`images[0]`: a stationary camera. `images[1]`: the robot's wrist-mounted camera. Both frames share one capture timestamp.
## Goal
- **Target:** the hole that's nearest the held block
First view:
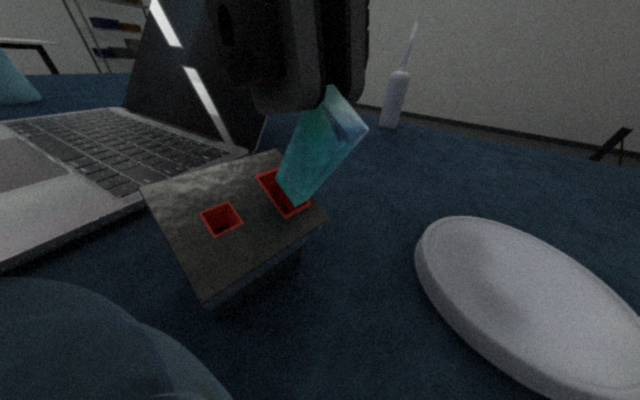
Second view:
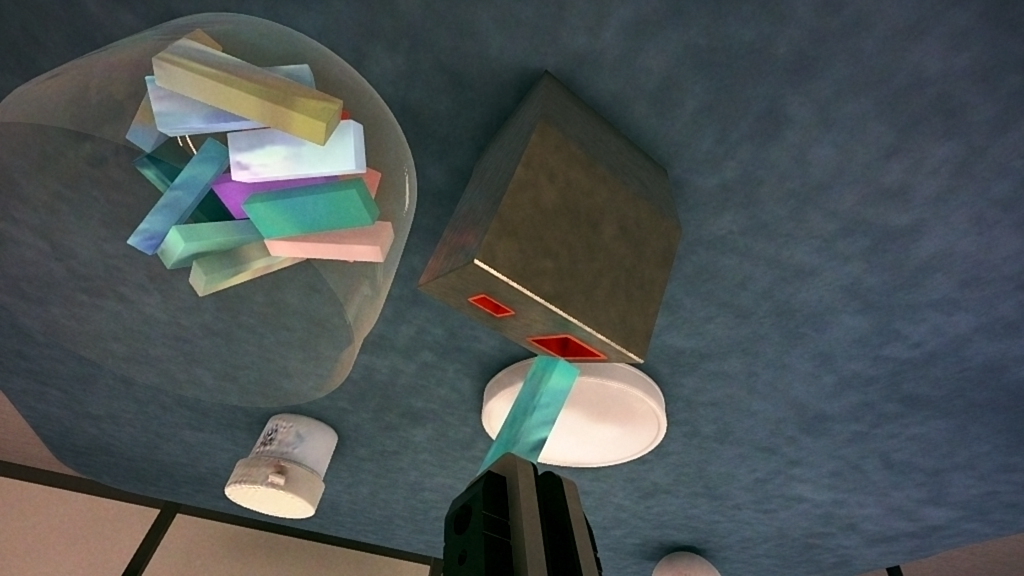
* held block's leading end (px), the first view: (291, 189)
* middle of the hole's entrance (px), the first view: (283, 190)
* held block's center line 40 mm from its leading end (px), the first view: (337, 115)
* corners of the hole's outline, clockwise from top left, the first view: (258, 177), (282, 168), (308, 202), (284, 215)
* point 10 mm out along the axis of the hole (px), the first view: (289, 176)
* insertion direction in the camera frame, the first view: [-0.38, 0.49, 0.79]
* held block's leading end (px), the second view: (558, 362)
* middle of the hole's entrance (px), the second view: (564, 348)
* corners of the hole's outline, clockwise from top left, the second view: (530, 339), (567, 336), (602, 357), (561, 357)
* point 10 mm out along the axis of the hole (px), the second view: (552, 380)
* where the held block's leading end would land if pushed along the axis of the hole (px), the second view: (562, 350)
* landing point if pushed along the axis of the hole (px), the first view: (289, 193)
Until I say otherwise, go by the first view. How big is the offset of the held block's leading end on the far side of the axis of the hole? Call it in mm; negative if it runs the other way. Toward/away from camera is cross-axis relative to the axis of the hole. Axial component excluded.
-0.4
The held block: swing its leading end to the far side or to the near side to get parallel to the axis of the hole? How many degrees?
near side, 6°
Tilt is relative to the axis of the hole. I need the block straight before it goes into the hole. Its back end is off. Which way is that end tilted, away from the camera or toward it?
Toward the camera.
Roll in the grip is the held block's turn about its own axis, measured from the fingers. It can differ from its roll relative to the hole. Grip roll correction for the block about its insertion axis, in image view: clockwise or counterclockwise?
clockwise
